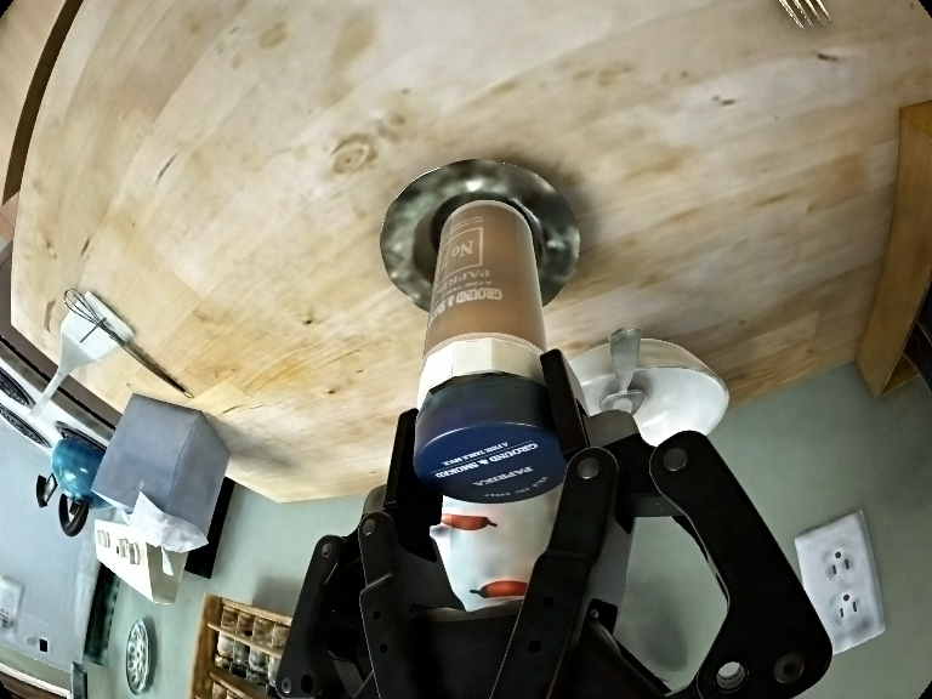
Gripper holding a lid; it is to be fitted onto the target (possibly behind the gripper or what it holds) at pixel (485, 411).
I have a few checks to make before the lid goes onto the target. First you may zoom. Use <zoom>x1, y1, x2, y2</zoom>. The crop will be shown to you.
<zoom>400, 240, 670, 510</zoom>
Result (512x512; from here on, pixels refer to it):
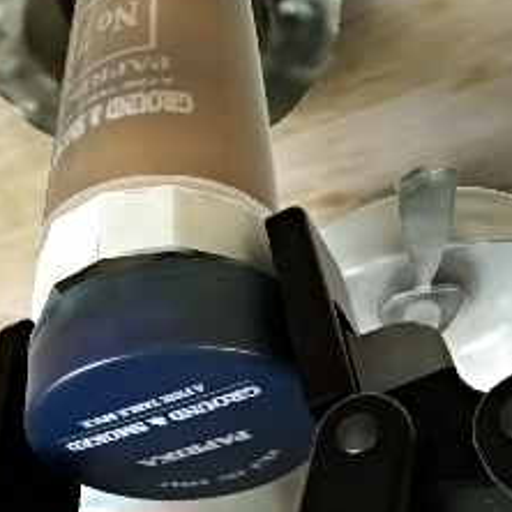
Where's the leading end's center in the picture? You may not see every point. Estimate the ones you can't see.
(178, 359)
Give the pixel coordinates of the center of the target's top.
(161, 324)
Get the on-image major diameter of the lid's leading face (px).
298
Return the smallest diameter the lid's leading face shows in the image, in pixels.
173
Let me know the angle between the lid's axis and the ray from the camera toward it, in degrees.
55
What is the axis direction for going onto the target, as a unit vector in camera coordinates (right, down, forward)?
[0.04, -0.76, 0.65]
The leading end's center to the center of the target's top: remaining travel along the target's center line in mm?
5.9 mm
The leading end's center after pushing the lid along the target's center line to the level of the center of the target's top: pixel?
(178, 330)
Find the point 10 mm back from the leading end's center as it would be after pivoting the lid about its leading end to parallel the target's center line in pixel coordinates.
(178, 411)
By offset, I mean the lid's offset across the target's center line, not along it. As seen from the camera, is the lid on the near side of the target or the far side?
far
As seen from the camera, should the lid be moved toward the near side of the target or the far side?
near
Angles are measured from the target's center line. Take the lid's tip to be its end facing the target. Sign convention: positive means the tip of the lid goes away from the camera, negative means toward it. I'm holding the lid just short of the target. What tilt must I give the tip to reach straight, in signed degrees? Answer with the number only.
-6
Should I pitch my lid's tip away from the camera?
No.
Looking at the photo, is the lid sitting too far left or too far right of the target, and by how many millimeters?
Too far right, 3.0 mm
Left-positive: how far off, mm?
-3.0 mm
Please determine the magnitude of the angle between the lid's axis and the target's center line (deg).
6
